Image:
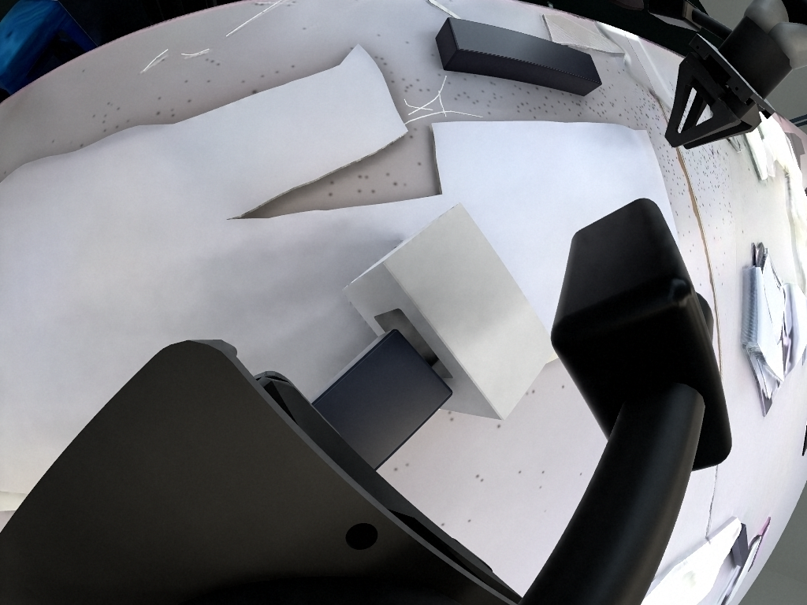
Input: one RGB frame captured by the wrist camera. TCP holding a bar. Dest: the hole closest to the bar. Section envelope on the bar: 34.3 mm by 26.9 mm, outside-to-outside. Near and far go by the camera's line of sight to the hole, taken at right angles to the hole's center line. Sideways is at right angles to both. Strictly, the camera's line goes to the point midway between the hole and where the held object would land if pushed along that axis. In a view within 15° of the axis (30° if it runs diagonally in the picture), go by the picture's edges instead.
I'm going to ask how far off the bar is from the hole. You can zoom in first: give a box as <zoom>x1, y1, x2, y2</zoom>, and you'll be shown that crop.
<zoom>290, 290, 480, 480</zoom>
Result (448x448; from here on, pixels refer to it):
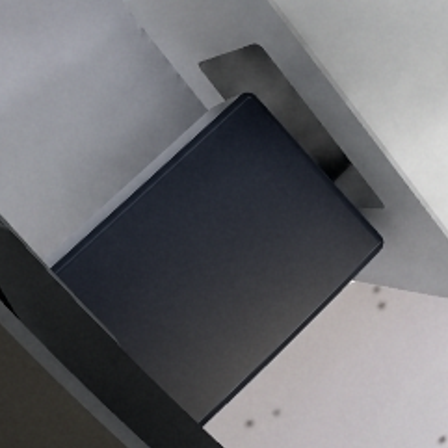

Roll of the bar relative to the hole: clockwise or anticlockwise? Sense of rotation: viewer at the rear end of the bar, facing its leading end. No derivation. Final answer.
anticlockwise

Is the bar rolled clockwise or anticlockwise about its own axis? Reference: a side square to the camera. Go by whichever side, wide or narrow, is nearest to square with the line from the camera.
clockwise

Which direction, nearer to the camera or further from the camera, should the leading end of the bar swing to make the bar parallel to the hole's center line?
further

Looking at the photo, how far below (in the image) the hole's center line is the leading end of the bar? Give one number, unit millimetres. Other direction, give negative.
+6

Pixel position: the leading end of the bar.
(297, 168)

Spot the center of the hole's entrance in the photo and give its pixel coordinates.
(286, 132)

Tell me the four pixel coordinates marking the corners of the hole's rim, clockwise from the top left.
(195, 63), (258, 42), (387, 209), (308, 204)

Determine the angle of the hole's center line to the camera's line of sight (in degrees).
68.5

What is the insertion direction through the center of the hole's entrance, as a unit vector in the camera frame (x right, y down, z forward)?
[0.68, -0.60, 0.43]

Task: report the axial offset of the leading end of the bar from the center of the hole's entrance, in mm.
2

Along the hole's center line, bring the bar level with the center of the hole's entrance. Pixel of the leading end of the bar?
(306, 159)
